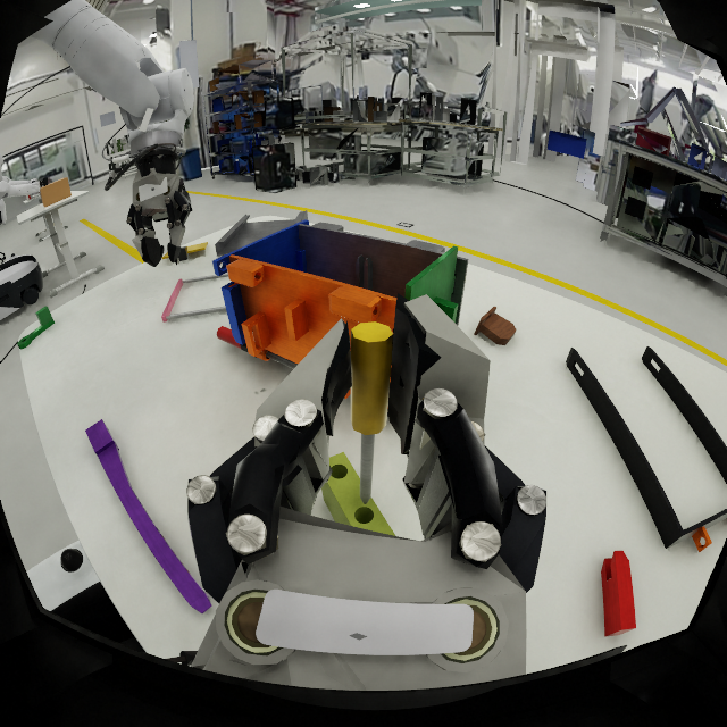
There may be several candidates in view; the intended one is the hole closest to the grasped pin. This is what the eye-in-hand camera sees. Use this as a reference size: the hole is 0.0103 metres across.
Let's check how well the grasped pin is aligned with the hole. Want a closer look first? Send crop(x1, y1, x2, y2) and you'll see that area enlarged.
crop(310, 450, 430, 570)
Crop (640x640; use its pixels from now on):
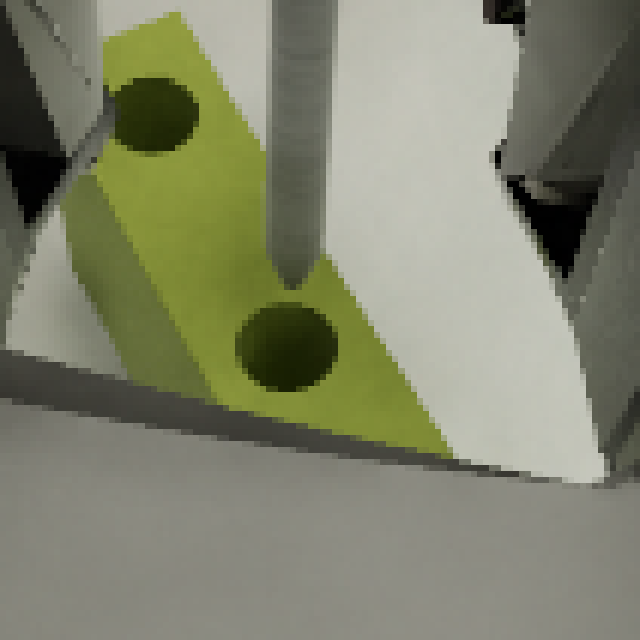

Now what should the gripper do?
Tilt the grasped pin's rear end 5 degrees nearer to the camera, pivoting on its bottom. Shift the grasped pin 6.7 mm nearer to the camera. Then guide it straight in.
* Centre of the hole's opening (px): (286, 347)
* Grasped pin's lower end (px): (292, 282)
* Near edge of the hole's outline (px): (287, 392)
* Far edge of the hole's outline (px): (286, 302)
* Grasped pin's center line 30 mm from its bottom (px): (300, 98)
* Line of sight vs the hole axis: 27 degrees
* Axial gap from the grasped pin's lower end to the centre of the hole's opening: 1.6 mm
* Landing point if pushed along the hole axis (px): (292, 290)
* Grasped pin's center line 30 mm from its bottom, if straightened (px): (292, 122)
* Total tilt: 5 degrees
